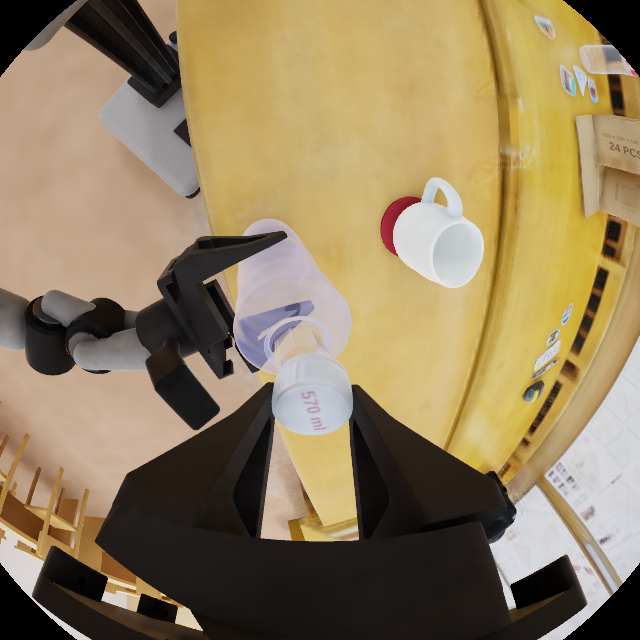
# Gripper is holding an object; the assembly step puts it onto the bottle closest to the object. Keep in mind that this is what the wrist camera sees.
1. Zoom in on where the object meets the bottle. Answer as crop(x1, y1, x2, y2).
crop(240, 300, 360, 420)
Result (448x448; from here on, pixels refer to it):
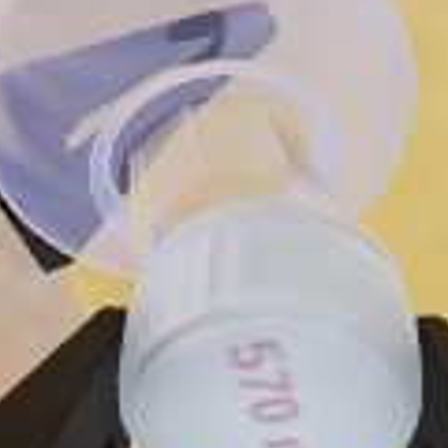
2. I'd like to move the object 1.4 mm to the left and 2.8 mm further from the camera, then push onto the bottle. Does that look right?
Not yet. Tilt the object's rear end 12° to the right and 5° further from the camera, pivoting on its leading end. Then make that move, and guide it straight on.
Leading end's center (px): [270, 305]
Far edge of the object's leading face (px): [298, 395]
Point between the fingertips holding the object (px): [271, 354]
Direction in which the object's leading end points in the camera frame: [-0.01, -0.48, 0.88]
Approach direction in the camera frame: [-0.24, -0.49, 0.84]
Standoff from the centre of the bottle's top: 15.5 mm
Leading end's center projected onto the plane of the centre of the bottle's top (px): [244, 226]
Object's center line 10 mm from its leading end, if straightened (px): [290, 363]
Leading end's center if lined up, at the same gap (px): [265, 324]
